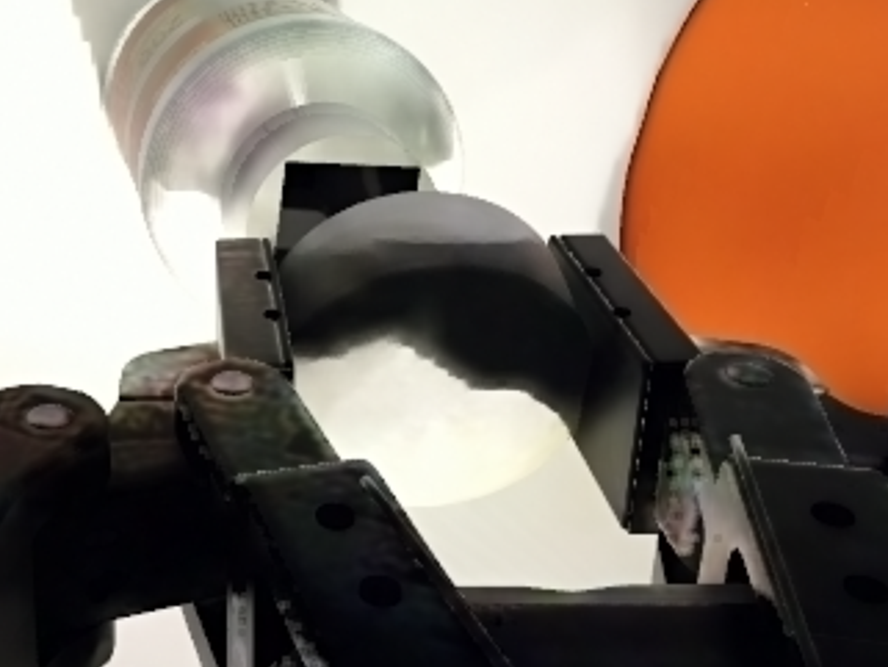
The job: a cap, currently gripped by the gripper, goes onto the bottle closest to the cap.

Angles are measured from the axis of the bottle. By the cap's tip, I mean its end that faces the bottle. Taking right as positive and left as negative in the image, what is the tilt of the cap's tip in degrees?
7.4°
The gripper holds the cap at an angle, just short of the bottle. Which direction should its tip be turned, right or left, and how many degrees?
Left, 7.4 degrees
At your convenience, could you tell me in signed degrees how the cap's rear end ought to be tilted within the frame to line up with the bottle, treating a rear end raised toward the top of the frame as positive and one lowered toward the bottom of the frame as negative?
+14.8°
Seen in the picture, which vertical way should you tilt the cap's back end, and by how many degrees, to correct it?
Up, 14.8°
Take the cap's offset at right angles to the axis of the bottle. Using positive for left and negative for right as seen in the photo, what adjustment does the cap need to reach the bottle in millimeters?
+1.0 mm
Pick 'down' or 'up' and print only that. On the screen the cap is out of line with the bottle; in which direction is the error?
down
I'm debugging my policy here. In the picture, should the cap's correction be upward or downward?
Upward
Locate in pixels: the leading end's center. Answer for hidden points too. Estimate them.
(411, 316)
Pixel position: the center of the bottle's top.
(344, 231)
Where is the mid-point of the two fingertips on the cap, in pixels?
(402, 302)
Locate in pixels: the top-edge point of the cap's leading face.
(429, 190)
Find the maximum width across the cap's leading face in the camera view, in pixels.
303
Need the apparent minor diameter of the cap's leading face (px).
232
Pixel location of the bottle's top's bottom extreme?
(339, 325)
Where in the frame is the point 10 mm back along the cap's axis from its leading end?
(424, 366)
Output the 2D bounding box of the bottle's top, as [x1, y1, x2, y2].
[245, 134, 442, 325]
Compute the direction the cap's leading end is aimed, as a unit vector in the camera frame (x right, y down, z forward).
[0.01, -0.54, 0.84]
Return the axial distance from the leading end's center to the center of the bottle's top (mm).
29.0
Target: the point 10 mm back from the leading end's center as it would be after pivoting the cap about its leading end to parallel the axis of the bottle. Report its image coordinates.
(437, 348)
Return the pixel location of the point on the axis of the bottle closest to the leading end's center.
(405, 306)
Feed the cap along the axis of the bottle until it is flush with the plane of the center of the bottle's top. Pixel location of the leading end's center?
(350, 240)
